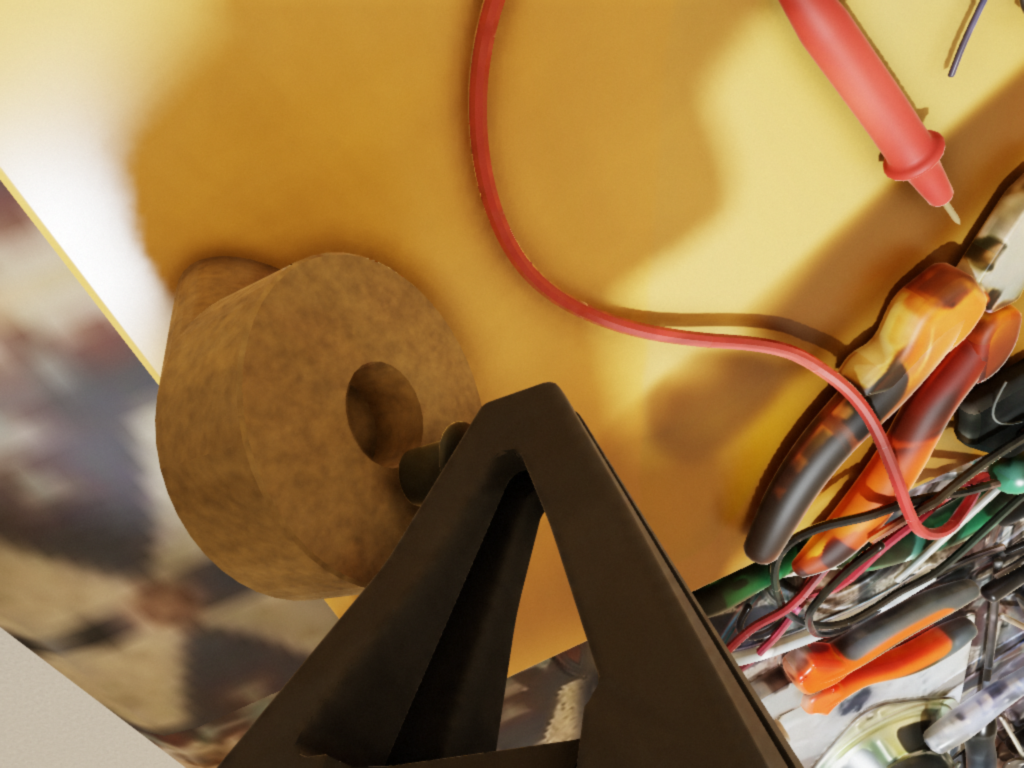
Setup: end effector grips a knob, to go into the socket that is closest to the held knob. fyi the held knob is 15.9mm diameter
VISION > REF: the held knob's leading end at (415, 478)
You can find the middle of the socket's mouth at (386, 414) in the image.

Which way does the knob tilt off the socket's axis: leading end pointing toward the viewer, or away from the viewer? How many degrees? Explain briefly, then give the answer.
If it were straight, the knob would be seen about 49° from end-on
It's seen about 55° from end-on
Its back end leans 55 - 49 = 6° away from the viewer, so its leading end points toward the viewer
Final answer: Toward, 6 degrees
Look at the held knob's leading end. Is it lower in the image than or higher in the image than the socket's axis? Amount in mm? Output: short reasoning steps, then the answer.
Leading end at (415, 478), socket at (386, 414)
Gap along the axis ≈ 3.4 mm
Pushed straight in, it lands at (401, 481)
Its miss has a component of 68.6 px toward the bottom of the picture
Scale that way ≈ 5.46 px/mm
Offset = 68.6 / 5.46 = 12.6 mm
Final answer: Lower, 12.6 mm
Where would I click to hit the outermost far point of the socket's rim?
(420, 407)
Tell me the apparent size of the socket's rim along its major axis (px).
110 px
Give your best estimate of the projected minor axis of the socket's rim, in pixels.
74 px
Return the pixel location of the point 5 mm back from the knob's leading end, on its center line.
(437, 472)
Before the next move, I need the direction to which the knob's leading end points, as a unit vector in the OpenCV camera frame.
[-0.87, 0.24, 0.44]
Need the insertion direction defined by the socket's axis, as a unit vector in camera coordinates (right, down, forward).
[-0.82, 0.24, 0.52]
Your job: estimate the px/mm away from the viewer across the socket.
3.7
